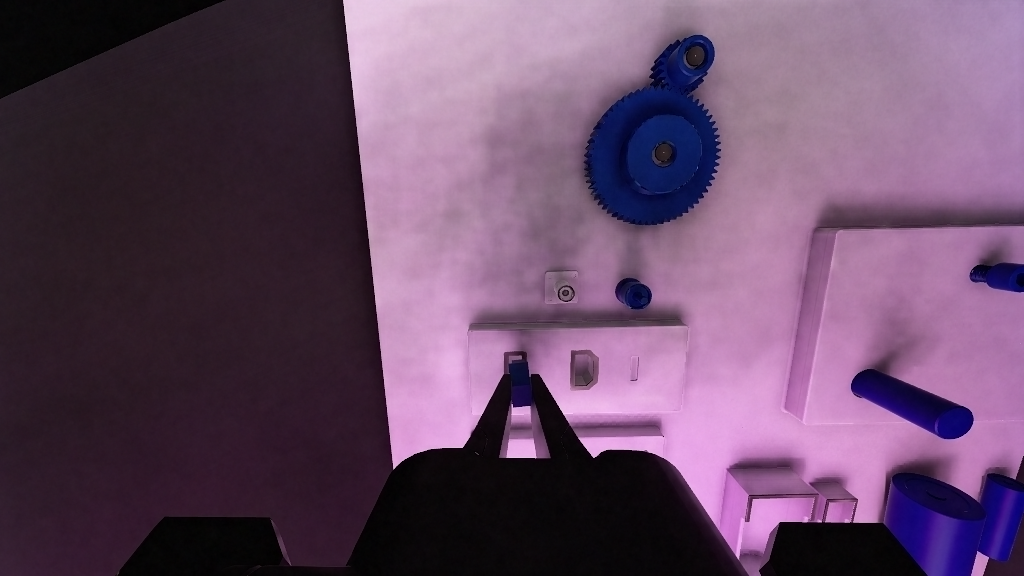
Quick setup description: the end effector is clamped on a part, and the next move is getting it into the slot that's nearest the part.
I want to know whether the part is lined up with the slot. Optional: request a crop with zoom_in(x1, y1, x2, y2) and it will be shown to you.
zoom_in(470, 330, 570, 430)
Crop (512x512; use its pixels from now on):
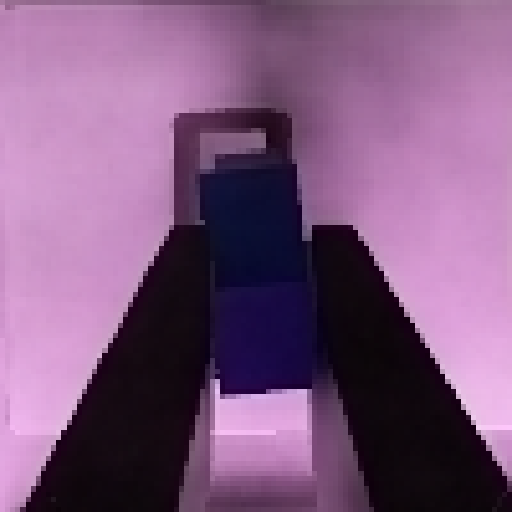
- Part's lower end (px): [256, 239]
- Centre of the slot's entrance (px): [233, 217]
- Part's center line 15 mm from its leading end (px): [260, 294]
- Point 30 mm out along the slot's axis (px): [238, 371]
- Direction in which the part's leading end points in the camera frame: [-0.01, -0.08, 1.00]
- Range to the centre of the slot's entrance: 18.6 cm
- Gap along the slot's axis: 0.57 cm
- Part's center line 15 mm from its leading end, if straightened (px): [260, 314]
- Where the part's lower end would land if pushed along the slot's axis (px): [254, 213]

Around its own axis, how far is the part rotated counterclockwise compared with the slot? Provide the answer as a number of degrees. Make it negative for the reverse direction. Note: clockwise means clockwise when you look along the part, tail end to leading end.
6

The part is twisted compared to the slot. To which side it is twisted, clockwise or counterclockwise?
Counterclockwise

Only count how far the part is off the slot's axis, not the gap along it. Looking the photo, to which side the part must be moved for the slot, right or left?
Left

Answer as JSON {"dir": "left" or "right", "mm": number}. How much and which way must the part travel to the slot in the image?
{"dir": "left", "mm": 2.2}

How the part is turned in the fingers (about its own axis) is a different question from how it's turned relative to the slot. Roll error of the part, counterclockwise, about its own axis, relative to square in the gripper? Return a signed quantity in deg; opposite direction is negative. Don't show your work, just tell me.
7

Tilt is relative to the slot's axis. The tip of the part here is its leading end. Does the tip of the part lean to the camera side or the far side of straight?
It leans to the far side, by 7°.

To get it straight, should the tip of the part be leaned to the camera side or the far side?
Lean it 7° to the camera side.
